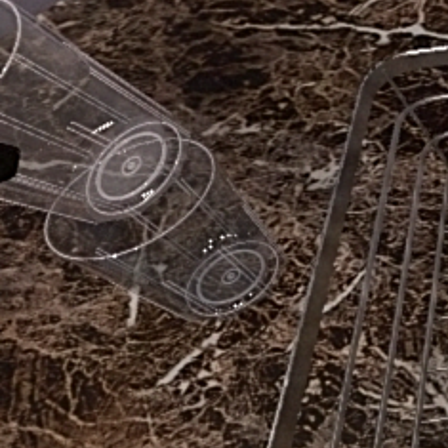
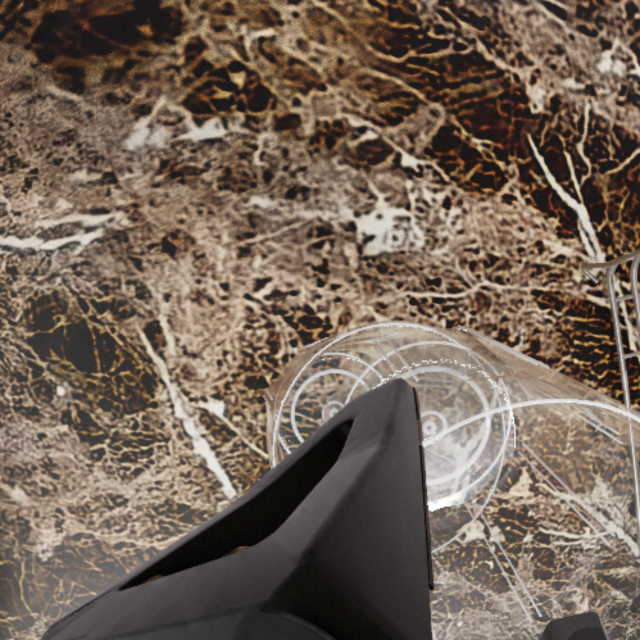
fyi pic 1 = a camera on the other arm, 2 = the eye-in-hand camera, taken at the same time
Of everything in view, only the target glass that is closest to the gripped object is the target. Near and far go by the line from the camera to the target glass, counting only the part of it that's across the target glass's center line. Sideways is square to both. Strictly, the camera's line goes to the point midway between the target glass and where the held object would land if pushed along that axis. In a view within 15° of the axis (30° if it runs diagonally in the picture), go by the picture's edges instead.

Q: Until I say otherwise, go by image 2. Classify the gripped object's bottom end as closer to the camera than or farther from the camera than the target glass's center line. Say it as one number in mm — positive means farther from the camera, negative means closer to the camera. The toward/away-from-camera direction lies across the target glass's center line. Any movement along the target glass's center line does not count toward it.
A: 1.4

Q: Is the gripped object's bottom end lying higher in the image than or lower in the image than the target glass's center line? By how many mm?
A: 10.9 mm higher

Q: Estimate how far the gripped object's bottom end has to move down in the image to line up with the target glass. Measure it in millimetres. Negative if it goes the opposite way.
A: 10.9

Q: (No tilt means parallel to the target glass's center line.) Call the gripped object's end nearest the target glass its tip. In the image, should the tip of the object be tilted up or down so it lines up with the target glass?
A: down

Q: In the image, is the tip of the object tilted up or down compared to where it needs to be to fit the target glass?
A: up

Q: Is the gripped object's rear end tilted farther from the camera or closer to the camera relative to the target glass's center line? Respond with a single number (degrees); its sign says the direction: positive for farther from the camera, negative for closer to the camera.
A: -1

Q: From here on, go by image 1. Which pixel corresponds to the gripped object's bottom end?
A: (134,166)

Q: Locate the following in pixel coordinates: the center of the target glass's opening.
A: (132,194)

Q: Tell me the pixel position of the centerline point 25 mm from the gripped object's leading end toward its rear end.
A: (86,145)

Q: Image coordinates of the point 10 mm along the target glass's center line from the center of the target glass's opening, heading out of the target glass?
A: (118,183)

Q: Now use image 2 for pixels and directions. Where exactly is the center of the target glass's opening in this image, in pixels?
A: (395,447)

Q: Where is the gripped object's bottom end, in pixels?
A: (427,425)

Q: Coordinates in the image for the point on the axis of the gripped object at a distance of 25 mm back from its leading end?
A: (448,459)

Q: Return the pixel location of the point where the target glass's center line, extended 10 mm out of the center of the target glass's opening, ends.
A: (405,452)

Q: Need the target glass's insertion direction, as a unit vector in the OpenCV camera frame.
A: [-0.32, -0.21, 0.92]

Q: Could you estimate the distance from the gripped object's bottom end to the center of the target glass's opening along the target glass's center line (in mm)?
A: 13.3

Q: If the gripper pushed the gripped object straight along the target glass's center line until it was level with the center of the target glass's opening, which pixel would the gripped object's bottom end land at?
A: (413,419)

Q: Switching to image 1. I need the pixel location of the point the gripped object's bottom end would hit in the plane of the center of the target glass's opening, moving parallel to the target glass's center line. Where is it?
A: (152,182)

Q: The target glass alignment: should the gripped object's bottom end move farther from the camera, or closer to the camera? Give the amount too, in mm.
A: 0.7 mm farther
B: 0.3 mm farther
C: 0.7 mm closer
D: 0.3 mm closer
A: A

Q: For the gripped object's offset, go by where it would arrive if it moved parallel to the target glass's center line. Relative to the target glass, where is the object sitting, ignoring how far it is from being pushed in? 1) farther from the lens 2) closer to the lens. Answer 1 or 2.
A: 2

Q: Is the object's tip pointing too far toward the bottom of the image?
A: No

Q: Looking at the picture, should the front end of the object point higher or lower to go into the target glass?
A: lower
